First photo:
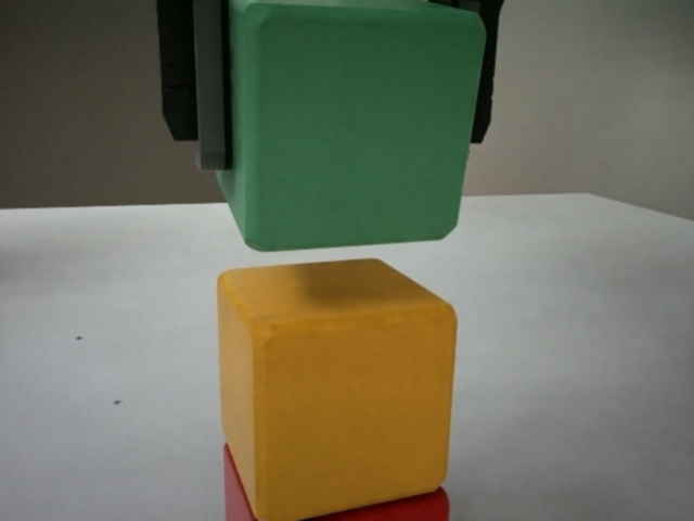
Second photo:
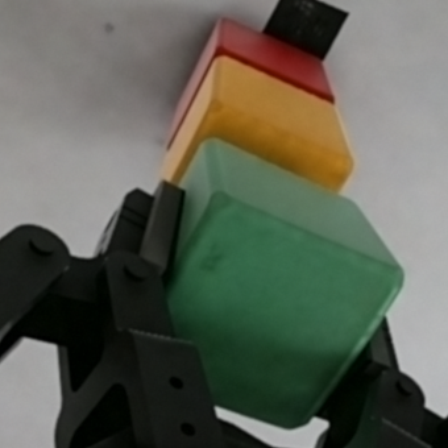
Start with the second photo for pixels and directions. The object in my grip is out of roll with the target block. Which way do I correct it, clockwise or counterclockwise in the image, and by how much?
Counterclockwise, by 2°.
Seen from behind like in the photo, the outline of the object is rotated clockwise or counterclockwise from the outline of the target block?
clockwise
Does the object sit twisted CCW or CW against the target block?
It sits twisted 2° CW.
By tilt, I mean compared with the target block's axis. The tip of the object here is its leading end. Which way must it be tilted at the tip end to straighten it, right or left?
right
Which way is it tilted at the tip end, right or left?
left
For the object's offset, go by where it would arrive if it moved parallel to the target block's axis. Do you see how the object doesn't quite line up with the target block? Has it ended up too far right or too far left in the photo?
It's ended up too far left.
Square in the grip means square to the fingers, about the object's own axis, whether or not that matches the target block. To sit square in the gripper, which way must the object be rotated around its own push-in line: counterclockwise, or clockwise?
It must be rotated clockwise, by 2 degrees.
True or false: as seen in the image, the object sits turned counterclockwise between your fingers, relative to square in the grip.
True
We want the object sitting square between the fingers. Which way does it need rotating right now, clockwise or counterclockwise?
It needs rotating clockwise, by 2°.
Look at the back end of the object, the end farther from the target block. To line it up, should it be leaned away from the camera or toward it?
Away
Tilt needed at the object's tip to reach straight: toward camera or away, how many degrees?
Toward, 9°
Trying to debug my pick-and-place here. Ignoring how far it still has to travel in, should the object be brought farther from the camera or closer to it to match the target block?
Closer
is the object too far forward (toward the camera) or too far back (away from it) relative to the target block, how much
too far back, 3 mm
